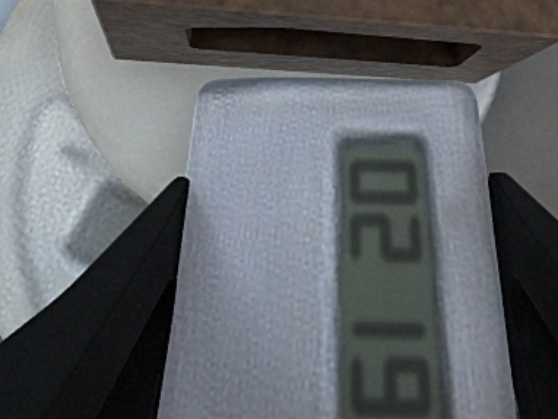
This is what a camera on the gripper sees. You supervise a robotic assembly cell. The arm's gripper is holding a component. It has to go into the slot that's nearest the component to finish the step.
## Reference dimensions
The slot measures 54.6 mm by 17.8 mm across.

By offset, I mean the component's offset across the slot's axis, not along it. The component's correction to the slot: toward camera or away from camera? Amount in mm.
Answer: Toward camera, 10.9 mm.
